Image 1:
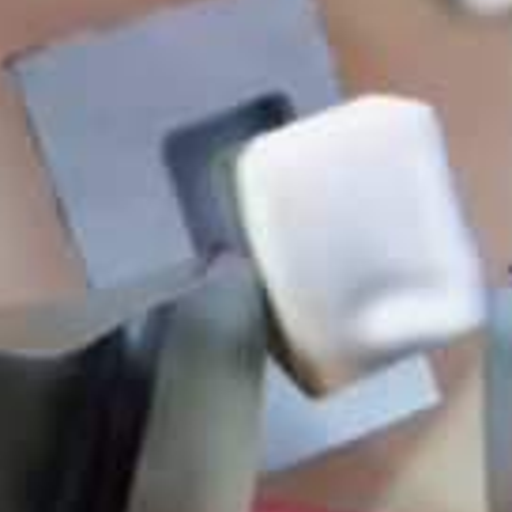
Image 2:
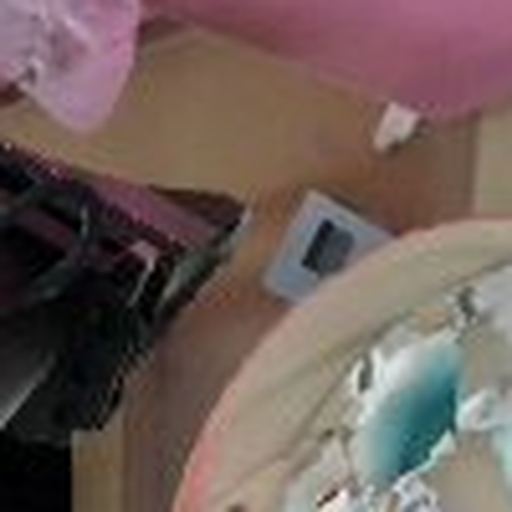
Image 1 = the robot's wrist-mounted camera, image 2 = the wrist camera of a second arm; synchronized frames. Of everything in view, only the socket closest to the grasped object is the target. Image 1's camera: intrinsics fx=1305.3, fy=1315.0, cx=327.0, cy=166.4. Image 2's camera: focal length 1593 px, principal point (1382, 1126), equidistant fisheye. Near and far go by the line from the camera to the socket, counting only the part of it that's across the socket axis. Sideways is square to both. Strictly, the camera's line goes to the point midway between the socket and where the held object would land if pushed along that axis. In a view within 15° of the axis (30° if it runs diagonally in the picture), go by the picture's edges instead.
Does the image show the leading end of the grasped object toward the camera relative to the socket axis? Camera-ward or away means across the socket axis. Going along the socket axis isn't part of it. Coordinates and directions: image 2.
no
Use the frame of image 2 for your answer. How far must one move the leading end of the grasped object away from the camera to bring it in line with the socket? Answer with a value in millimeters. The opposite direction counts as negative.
-3
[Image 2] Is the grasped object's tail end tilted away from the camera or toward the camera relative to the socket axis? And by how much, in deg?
0 degrees
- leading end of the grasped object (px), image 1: (329, 228)
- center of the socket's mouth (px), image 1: (247, 188)
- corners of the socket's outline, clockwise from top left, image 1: (153, 134), (287, 87), (336, 238), (207, 288)
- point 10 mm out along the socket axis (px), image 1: (261, 195)
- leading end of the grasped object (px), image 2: (224, 230)
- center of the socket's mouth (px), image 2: (328, 251)
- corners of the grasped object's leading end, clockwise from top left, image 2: (220, 195), (253, 216), (229, 265), (197, 243)
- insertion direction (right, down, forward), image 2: [0.05, -0.29, 0.96]
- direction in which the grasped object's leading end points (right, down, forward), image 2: [0.06, -0.30, 0.95]
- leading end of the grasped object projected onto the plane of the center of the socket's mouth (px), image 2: (321, 254)
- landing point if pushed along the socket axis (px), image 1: (224, 176)
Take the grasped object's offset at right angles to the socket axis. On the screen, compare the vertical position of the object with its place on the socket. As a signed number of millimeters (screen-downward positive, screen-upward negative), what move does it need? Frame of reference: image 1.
+2 mm
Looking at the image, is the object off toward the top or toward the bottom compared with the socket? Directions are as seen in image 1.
It's off toward the top of the image.
